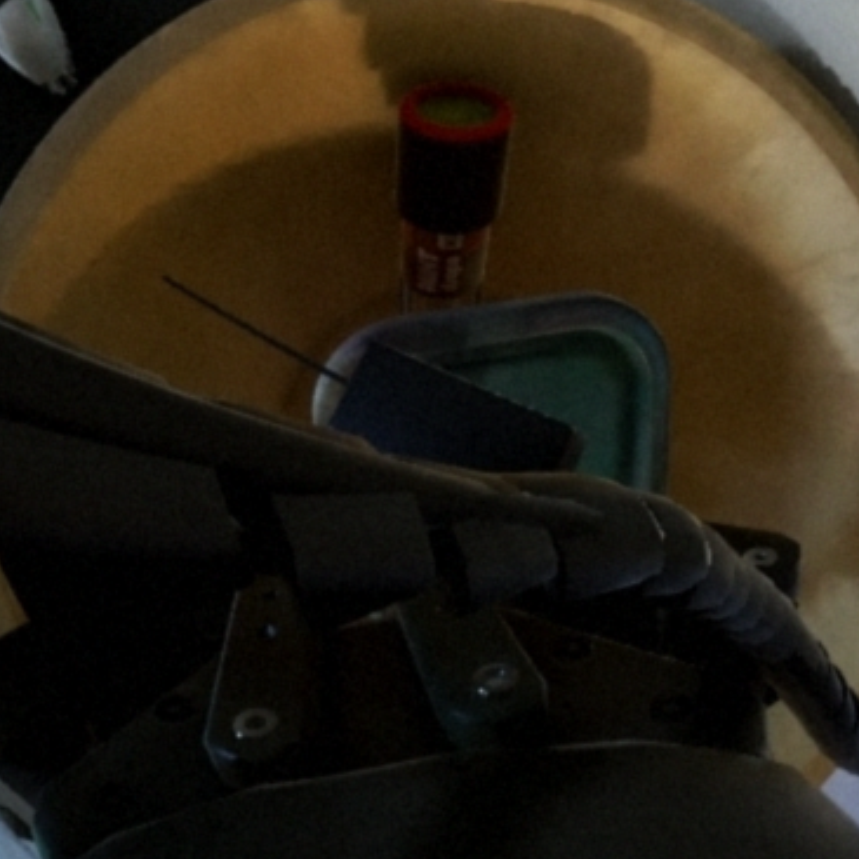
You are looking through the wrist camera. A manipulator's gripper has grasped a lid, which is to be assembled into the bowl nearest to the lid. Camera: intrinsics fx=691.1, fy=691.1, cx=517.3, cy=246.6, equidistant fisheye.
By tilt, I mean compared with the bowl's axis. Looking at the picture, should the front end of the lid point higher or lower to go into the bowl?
lower
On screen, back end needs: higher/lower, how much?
Higher, 22°
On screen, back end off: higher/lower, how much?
Lower, 22°
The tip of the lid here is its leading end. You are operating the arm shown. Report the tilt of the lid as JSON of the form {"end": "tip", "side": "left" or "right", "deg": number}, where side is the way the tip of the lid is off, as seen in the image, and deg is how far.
{"end": "tip", "side": "left", "deg": 4}
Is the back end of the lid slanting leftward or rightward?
It slants rightward.
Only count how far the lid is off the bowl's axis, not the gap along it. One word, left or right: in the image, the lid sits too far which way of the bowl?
left
